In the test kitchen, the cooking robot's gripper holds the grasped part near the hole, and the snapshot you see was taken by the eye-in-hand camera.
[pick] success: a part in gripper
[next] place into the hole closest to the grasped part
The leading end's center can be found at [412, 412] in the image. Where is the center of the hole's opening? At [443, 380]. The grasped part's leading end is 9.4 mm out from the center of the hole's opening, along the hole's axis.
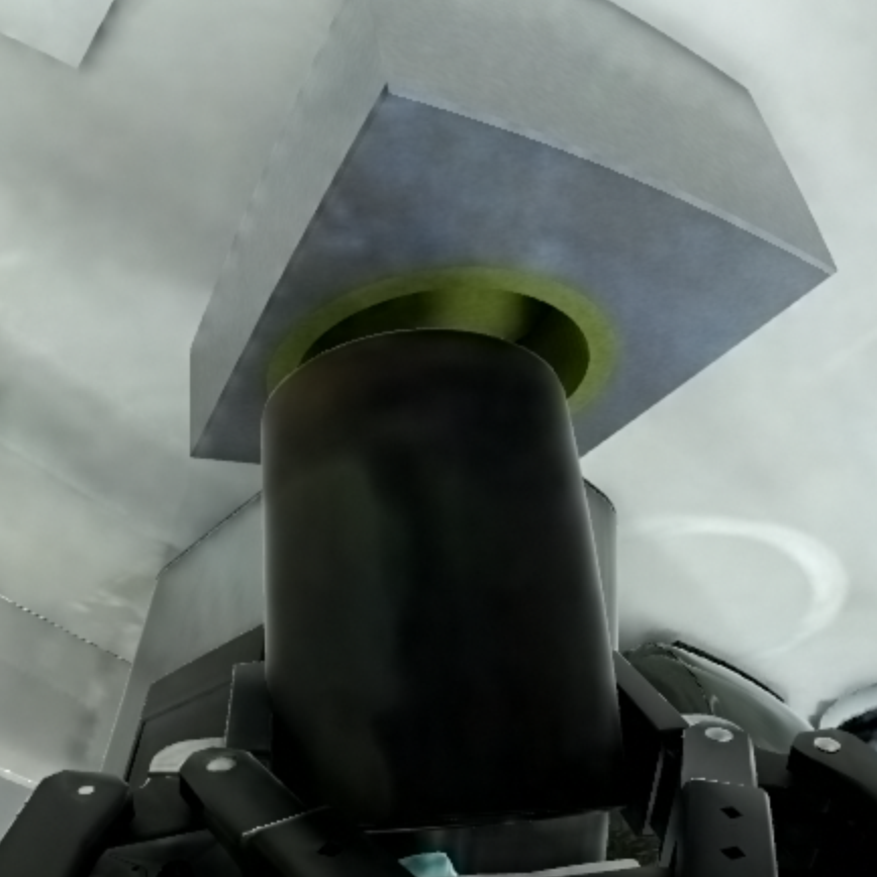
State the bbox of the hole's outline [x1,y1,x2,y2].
[294, 287, 588, 449]
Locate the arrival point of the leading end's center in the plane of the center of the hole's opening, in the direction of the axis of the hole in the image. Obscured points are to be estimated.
[407, 375]
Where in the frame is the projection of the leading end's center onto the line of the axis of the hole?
[448, 417]
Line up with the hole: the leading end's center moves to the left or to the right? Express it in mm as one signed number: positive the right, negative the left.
7.4
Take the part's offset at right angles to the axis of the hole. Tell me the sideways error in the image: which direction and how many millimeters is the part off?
Left, 7.4 mm
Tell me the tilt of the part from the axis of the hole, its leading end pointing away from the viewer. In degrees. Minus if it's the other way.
1
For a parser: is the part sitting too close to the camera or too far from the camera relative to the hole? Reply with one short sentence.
It is too close to the camera.
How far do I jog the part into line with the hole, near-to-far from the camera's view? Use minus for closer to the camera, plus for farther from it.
+3.9 mm
